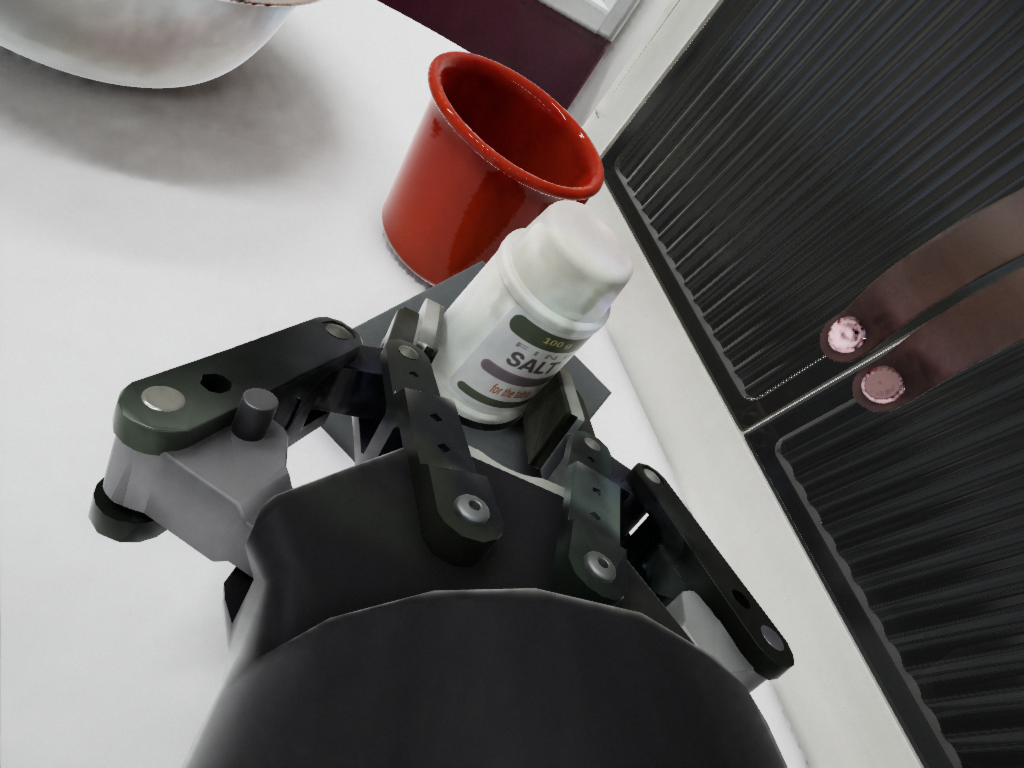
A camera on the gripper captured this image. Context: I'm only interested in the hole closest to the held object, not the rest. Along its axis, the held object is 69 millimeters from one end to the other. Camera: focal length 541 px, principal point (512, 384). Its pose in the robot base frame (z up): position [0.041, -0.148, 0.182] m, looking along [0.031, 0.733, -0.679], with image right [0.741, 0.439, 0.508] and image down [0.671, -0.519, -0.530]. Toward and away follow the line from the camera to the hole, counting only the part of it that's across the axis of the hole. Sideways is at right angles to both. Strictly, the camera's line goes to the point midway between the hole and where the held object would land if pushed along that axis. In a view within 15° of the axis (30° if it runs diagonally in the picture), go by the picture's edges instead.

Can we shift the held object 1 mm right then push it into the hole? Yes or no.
Yes. It's already straight, so go ahead.
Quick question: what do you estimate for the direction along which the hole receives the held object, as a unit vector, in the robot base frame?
[0.00, 0.00, -1.00]
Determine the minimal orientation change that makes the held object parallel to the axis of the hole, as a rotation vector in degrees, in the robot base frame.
[0, 0, 0]
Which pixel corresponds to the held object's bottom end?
(476, 369)
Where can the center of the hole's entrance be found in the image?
(474, 374)
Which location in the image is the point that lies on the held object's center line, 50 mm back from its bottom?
(556, 277)
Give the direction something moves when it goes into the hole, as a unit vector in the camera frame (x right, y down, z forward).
[-0.51, 0.53, 0.68]
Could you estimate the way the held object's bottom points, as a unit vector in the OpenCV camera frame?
[-0.51, 0.52, 0.68]
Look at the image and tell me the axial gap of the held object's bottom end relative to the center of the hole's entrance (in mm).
2 mm
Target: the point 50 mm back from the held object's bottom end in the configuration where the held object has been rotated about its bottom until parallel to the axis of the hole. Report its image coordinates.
(555, 275)
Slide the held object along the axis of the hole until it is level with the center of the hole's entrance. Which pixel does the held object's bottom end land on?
(472, 373)
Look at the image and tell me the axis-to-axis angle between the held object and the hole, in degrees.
1°
